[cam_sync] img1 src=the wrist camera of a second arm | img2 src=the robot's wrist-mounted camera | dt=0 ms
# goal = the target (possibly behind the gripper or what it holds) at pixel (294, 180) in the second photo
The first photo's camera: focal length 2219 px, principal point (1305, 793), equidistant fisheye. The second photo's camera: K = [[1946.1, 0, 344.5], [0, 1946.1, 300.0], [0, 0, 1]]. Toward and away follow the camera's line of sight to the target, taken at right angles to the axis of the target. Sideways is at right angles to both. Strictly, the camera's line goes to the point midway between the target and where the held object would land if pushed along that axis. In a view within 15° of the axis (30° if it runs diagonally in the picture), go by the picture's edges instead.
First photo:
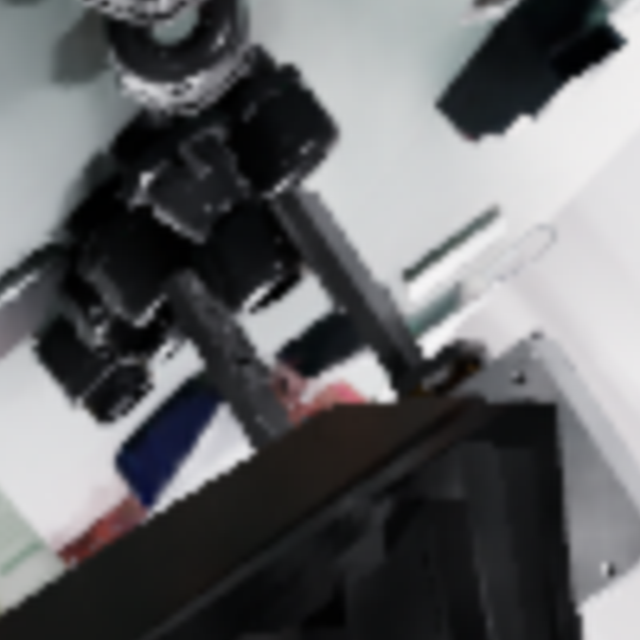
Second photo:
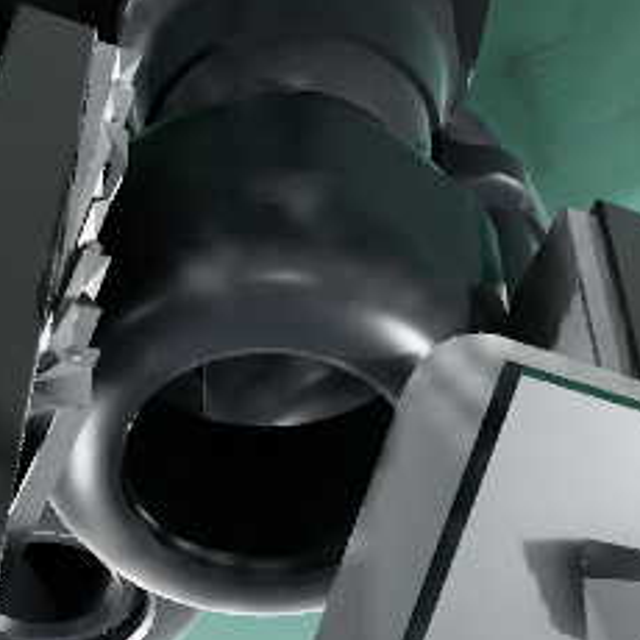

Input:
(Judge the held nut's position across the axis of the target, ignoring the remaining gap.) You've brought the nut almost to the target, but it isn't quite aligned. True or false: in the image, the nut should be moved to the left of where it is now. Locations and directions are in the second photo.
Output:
False
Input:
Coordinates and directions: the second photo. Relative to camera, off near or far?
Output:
Far
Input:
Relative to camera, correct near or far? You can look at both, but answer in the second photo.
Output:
Near
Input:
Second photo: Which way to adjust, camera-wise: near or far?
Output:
Near.
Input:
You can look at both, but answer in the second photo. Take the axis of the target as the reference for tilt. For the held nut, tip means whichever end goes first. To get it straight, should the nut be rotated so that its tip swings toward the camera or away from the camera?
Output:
Toward the camera
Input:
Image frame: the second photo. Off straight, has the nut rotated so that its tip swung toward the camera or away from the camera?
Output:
Away from the camera
